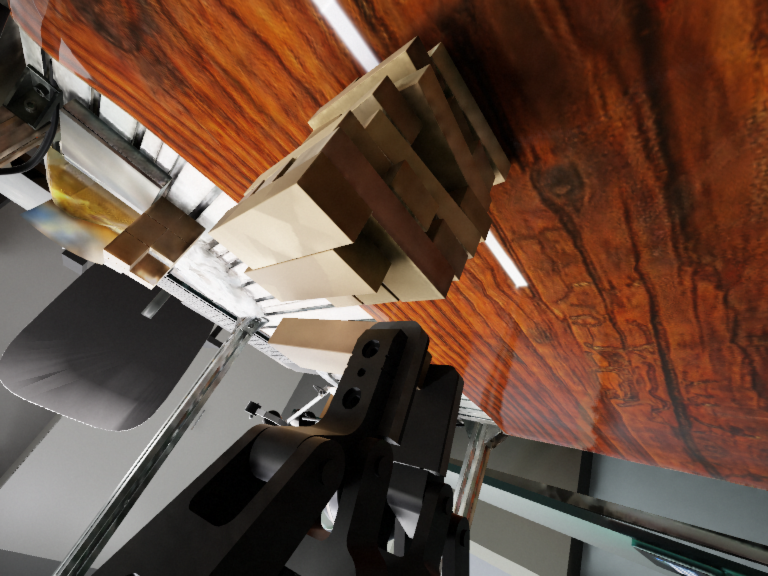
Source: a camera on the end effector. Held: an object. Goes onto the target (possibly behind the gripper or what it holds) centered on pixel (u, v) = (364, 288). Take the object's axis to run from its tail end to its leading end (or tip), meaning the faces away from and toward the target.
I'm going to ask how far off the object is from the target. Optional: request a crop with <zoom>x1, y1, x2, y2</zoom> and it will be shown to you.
<zoom>230, 180, 450, 400</zoom>
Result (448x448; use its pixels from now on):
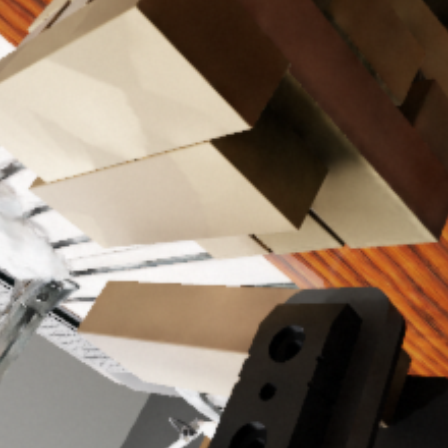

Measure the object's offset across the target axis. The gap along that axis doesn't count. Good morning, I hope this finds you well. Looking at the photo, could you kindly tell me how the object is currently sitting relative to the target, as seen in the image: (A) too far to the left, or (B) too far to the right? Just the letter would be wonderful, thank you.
B

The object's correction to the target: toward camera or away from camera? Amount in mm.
Toward camera, 2.6 mm.

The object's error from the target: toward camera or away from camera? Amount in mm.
Away from camera, 2.6 mm.

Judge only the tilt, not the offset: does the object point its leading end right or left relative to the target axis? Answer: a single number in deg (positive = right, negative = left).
-1

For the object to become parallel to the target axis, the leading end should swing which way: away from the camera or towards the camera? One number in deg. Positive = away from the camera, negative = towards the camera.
-1

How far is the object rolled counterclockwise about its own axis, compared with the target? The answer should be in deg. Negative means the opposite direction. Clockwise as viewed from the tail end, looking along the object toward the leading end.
-5

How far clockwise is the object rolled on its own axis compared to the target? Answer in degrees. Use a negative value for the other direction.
5
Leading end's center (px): [244, 314]
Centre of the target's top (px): [274, 221]
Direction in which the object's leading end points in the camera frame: [0.37, -0.79, 0.49]
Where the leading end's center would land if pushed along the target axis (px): [286, 233]
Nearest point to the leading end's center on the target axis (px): [230, 303]
